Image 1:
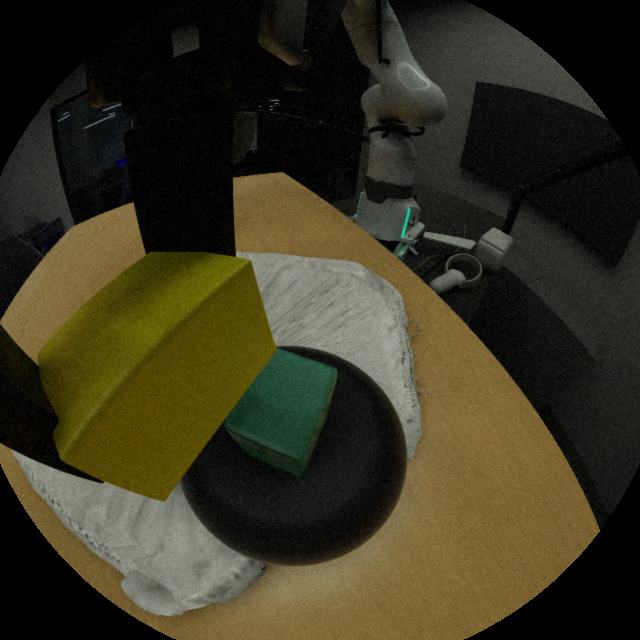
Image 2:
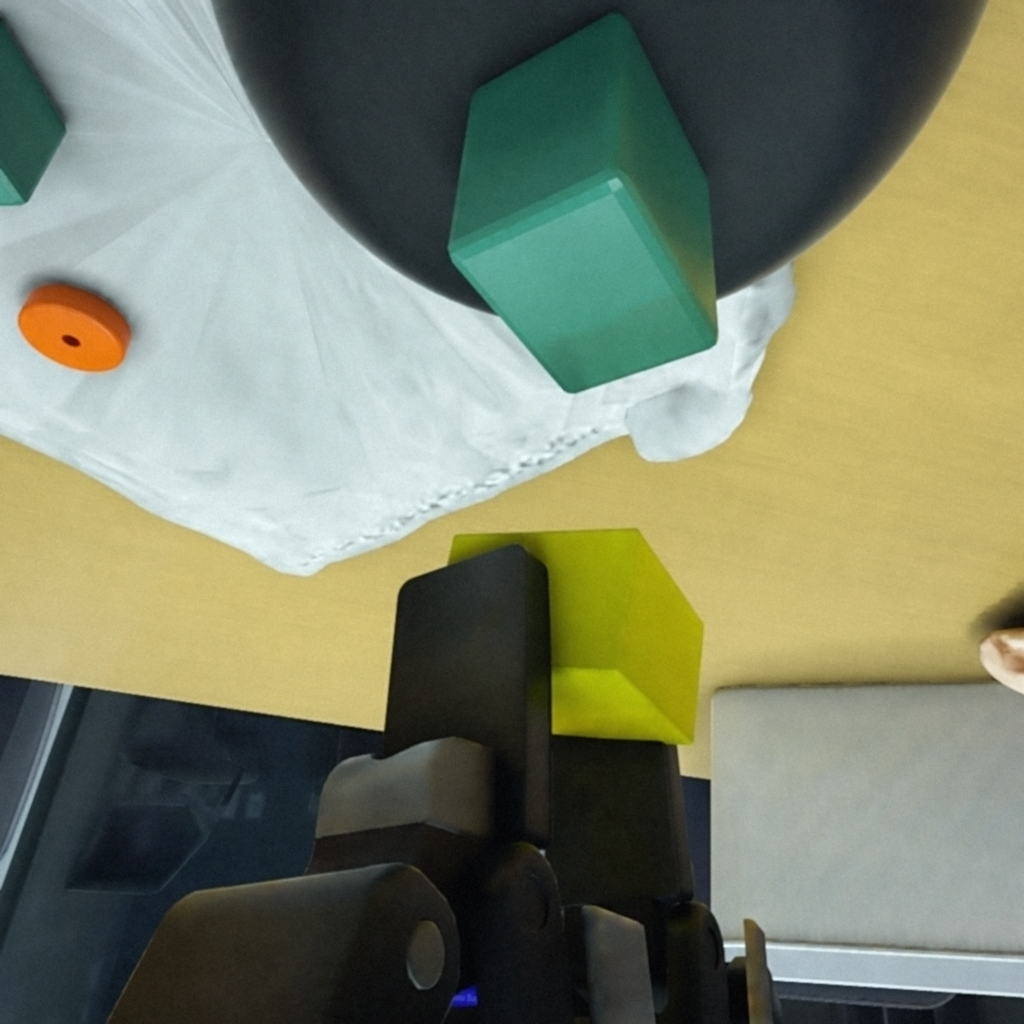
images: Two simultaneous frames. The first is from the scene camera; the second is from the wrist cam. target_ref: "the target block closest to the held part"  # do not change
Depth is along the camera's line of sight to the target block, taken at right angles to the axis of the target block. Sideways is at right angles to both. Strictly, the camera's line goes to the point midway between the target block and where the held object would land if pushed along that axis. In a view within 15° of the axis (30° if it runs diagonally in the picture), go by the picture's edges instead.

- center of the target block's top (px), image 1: (282, 395)
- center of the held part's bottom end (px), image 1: (174, 387)
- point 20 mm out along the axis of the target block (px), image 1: (277, 362)
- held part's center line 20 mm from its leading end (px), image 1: (116, 313)
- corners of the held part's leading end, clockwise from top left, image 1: (190, 313), (278, 350), (165, 503), (98, 412)
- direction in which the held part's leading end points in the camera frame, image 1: [0.07, 0.72, 0.69]
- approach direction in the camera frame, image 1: [-0.06, 0.70, 0.71]
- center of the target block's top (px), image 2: (588, 306)
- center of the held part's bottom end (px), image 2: (585, 580)
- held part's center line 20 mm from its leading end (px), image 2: (565, 704)
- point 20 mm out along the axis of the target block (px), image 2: (585, 410)
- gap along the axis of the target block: 33.9 mm
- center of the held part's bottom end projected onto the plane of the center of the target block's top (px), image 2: (591, 410)
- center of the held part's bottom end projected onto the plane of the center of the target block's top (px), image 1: (220, 438)
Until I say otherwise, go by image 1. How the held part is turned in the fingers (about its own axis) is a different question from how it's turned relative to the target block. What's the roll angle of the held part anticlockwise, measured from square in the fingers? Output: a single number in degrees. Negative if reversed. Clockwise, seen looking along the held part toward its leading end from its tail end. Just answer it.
-8
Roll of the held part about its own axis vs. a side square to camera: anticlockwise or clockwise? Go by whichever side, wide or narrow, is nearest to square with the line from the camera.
anticlockwise
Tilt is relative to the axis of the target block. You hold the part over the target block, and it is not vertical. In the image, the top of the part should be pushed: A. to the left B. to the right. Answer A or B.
B
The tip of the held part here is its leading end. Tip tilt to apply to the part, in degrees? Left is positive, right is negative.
+5°
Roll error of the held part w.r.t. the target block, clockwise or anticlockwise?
clockwise
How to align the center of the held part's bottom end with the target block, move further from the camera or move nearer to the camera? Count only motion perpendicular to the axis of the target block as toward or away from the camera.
further
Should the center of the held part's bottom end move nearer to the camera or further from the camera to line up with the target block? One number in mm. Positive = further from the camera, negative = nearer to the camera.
5.1
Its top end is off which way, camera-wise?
Away from the camera.
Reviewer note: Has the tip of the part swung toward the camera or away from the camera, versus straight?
The tip has swung 6° toward the camera.
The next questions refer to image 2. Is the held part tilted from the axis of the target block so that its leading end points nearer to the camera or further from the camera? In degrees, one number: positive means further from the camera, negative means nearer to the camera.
-4
